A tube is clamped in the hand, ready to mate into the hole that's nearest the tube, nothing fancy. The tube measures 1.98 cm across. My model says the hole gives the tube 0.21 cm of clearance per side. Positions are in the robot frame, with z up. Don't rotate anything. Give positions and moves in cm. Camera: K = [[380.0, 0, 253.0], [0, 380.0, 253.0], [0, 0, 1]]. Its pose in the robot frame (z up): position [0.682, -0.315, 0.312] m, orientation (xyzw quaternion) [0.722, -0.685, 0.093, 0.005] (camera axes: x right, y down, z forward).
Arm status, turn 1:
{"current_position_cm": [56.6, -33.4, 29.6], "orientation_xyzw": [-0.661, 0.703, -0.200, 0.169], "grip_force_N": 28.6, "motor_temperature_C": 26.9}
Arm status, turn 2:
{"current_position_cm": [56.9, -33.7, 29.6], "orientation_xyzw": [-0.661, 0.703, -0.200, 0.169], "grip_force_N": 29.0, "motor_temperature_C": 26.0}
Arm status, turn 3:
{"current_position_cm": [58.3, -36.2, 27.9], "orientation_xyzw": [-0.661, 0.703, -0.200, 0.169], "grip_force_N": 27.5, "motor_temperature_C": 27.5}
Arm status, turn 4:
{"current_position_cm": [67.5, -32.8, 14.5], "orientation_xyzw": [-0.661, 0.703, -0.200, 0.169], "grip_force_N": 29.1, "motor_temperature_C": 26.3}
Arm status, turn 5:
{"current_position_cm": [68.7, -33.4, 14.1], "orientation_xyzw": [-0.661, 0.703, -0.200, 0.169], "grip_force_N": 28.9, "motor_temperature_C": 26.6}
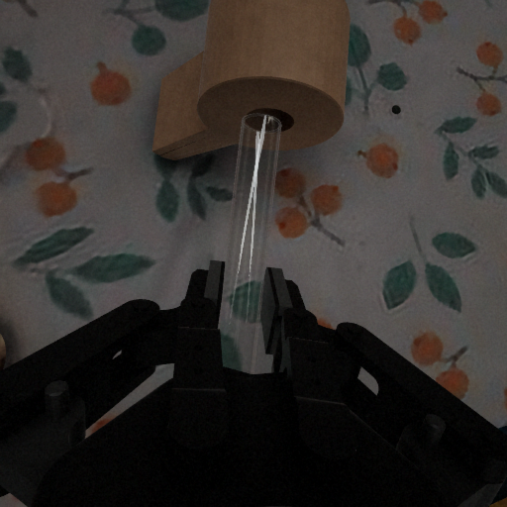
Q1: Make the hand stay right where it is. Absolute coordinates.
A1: [68.7, -33.4, 14.1]

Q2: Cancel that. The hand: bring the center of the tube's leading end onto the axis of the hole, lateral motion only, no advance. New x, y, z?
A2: [68.7, -33.8, 14.1]

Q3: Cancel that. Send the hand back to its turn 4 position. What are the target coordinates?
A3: [67.5, -32.8, 14.5]
